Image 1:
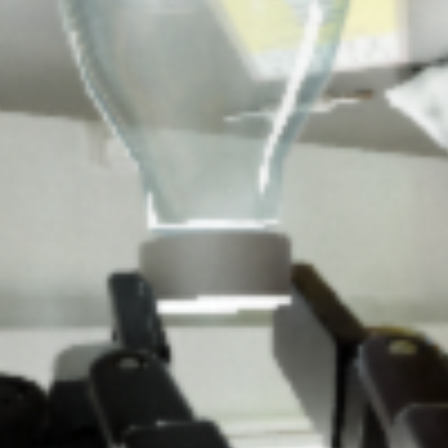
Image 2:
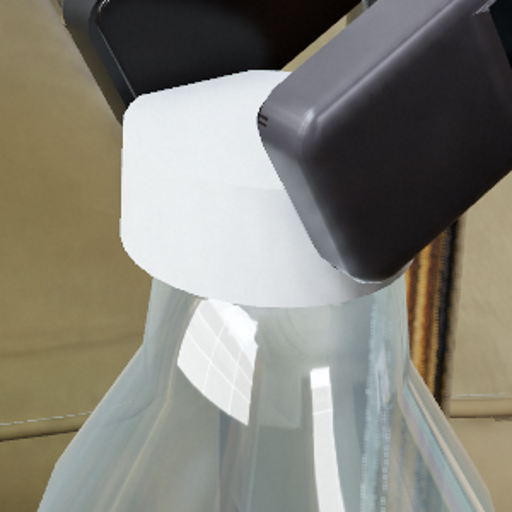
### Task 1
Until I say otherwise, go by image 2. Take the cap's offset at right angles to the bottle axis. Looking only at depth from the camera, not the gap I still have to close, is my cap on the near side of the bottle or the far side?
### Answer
It's on the near side.

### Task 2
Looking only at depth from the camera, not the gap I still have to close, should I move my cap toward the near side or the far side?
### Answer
Toward the far side.

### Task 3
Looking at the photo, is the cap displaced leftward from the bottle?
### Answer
Yes
